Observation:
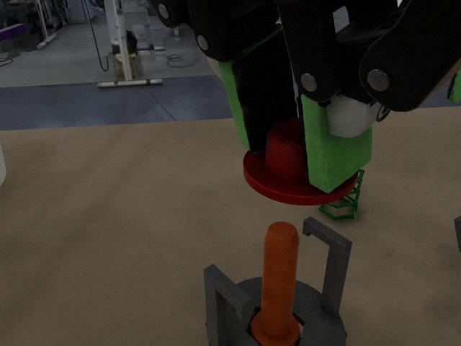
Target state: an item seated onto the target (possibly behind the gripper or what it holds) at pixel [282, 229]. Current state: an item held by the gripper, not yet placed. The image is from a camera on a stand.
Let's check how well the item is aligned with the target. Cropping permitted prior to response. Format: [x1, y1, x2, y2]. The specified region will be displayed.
[220, 90, 400, 270]
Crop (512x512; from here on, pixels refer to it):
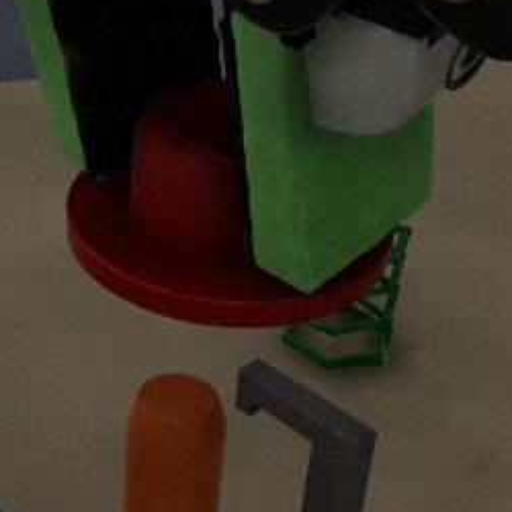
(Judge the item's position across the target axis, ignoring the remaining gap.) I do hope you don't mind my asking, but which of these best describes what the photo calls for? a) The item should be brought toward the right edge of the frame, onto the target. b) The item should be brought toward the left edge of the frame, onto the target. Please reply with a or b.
b
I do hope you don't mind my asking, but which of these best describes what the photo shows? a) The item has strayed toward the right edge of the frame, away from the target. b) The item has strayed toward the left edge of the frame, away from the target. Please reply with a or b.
a
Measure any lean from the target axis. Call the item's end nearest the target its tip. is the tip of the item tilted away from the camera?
yes
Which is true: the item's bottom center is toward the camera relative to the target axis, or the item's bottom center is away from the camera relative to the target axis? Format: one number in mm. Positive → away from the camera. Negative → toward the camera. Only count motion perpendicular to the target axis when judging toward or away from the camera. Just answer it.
+1.1
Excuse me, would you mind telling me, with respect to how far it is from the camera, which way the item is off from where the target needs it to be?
Too far from the camera
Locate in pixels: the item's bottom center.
x=225, y=231
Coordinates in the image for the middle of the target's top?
x=177, y=397
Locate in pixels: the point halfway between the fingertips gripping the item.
x=231, y=181
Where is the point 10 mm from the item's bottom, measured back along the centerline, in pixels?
x=231, y=162
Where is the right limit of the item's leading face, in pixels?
x=389, y=244
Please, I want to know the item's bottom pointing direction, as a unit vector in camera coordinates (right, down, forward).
[0.02, 0.83, 0.56]
